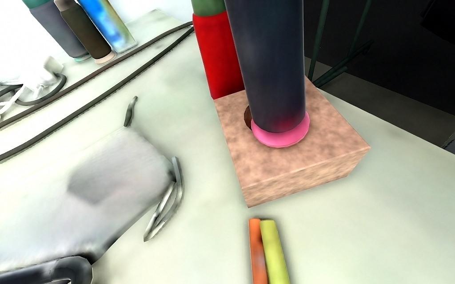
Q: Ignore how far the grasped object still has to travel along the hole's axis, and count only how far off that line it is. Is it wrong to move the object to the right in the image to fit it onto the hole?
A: Yes

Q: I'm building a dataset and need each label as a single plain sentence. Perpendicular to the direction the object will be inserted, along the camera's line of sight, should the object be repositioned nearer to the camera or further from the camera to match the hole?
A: It should be repositioned further from the camera.

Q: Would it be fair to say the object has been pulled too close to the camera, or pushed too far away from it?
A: pulled

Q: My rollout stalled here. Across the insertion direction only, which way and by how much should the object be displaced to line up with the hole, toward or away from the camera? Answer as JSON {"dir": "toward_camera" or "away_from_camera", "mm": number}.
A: {"dir": "away_from_camera", "mm": 13}

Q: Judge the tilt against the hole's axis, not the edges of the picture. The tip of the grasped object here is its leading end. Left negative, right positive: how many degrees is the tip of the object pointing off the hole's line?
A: 6°

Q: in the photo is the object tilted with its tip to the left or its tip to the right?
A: right

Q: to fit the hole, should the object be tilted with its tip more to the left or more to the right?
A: left
